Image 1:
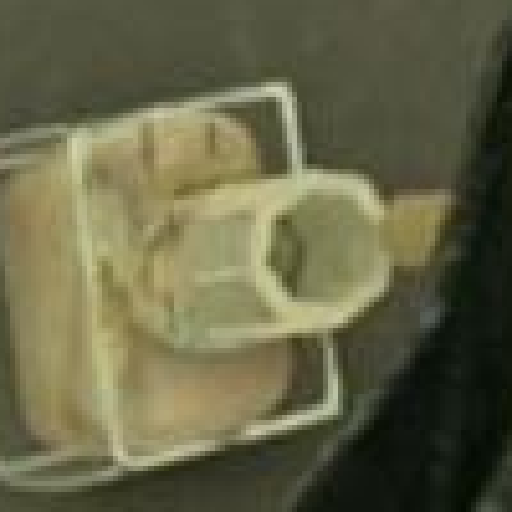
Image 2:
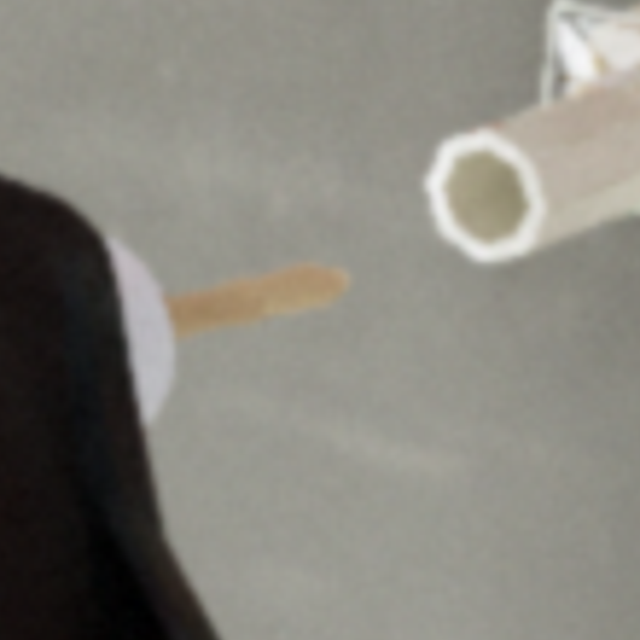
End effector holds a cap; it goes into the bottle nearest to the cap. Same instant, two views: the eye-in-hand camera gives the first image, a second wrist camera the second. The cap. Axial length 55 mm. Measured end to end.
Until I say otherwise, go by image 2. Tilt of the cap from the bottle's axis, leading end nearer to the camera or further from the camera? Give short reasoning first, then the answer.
If it were straight, the cap would be seen about 42° from end-on
It's seen about 39° from end-on
Its tail end leans 42 - 39 = 3° nearer to the camera, so its leading end points further from the camera
So: Further
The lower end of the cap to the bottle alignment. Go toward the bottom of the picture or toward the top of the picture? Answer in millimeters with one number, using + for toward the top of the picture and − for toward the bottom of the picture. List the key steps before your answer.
Leading end at (338, 279), bottle at (485, 197)
Gap along the axis ≈ 18.4 mm
Pushed straight in, it lands at (483, 220)
Its miss has a component of 20.7 px toward the bottom of the picture
Scale that way ≈ 12.31 px/mm
Offset = 20.7 / 12.31 = 1.7 mm
So: 1.7
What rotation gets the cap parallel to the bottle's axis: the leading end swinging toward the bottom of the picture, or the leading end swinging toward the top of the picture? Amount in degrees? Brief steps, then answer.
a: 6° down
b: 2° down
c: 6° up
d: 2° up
Leading end at (338, 279)
20 mm back along its center line: (162, 320)
If it were straight, that would be at (161, 350)
The difference has a component of 27.3 px toward the top of the picture
At about 13.76 px/mm, that's 27.3 / 13.76 = 2.0 mm
Its tail end leans asin(2.0 / 20) = 6° that way, so its leading end points toward the bottom of the picture
So: c
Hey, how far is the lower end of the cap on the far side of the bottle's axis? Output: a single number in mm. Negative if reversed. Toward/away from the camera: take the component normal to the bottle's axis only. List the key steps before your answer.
Image 2: leading end at (338, 279), bottle at (485, 197)
Image 1: leading end at (386, 236), bottle at (322, 248)
Let g be the gap along the axis, d the offset away from image 2's camera, and s the offset downward in image 2
s ≈ 1.7 mm
In image 2 it looks 12.4 mm out along the axis: 0.63 g + 0.78 d - 0.01 s = 12.4
In image 1 it looks 4.2 mm out along the axis: 0.33 g - 0.54 d - 0.78 s = 4.2
Solving: g = 18.4 mm, d = 1.0 mm
So: 1.0
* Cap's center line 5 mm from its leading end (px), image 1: (422, 228)
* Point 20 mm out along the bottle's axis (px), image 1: (424, 227)
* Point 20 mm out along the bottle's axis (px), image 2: (325, 260)
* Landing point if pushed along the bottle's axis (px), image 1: (295, 254)
